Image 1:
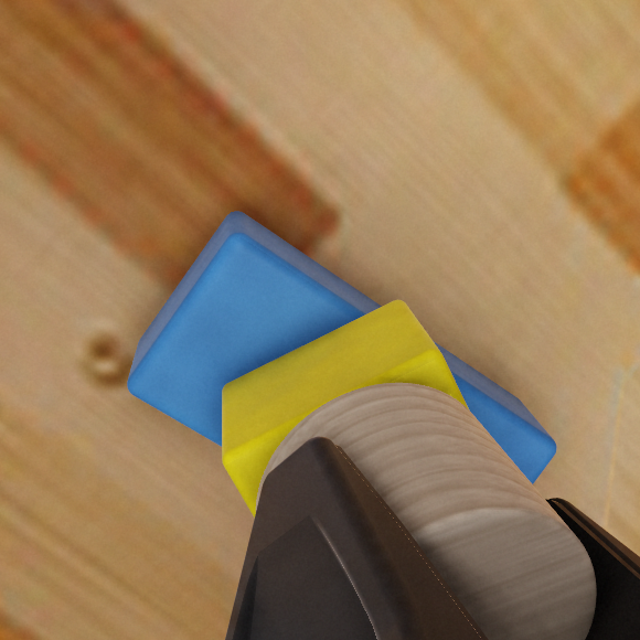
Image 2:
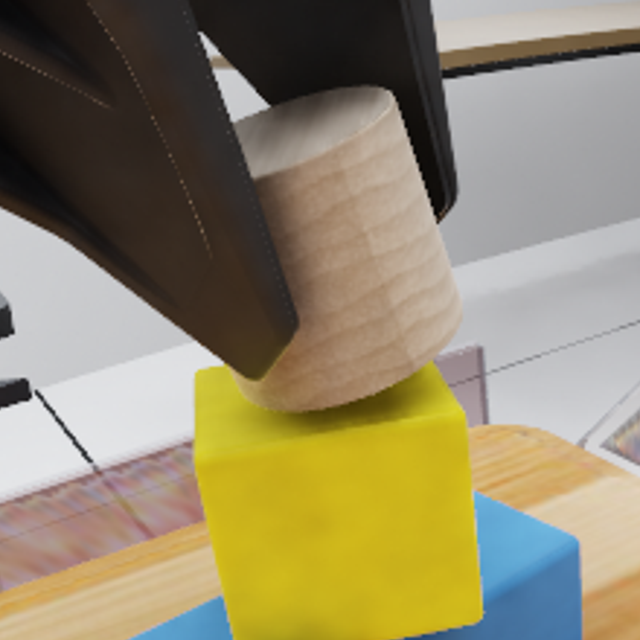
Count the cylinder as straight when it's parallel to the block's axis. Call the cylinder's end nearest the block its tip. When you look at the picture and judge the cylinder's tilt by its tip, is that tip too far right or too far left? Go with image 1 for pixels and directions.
The tip is too far left.

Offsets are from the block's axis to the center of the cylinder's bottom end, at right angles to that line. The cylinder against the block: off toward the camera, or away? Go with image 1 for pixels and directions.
toward the camera

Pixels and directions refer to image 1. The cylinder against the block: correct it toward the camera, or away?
away

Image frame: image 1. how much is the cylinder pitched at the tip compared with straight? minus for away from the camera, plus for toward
+12°

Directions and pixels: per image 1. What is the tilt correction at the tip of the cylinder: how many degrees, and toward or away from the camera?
12° away from the camera

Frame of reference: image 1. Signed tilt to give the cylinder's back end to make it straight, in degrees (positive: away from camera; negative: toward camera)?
-12°
